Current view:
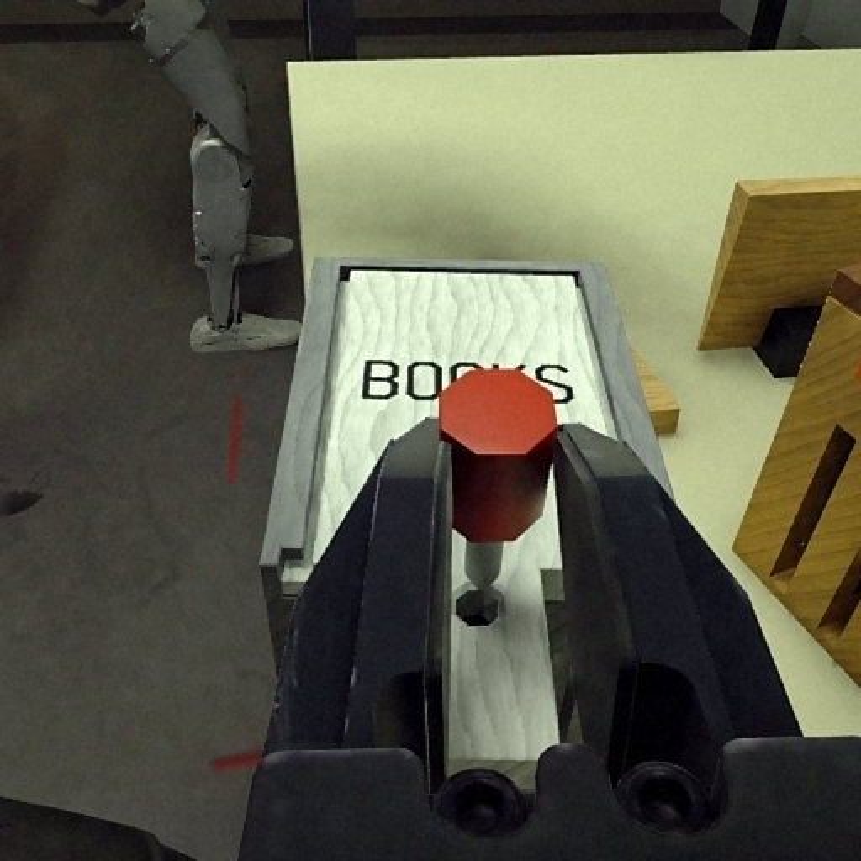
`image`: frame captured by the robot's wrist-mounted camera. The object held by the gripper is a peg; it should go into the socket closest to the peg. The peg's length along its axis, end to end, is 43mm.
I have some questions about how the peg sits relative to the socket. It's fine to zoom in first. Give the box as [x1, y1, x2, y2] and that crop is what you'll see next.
[330, 370, 600, 640]
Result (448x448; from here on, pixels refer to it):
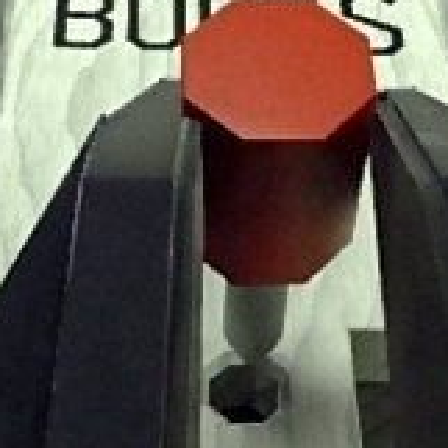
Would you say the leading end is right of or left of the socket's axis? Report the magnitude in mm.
0.2 mm right
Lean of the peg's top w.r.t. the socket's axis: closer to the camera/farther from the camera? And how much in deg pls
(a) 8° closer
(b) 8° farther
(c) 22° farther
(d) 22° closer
a
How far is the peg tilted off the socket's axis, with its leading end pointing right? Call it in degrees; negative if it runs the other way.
0
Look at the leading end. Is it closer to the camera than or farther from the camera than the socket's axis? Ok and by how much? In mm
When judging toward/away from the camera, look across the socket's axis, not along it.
3.4 mm farther
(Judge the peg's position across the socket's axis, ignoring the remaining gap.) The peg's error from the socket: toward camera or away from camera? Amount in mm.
Away from camera, 3.4 mm.
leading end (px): x=250, y=349
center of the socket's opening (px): x=245, y=387
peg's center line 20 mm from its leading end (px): x=261, y=234
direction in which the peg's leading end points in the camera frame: [-0.01, 0.65, 0.76]
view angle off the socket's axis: 38°
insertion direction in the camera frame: [-0.03, 0.75, 0.66]
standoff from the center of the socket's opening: 1.8 mm
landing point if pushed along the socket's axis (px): x=249, y=360
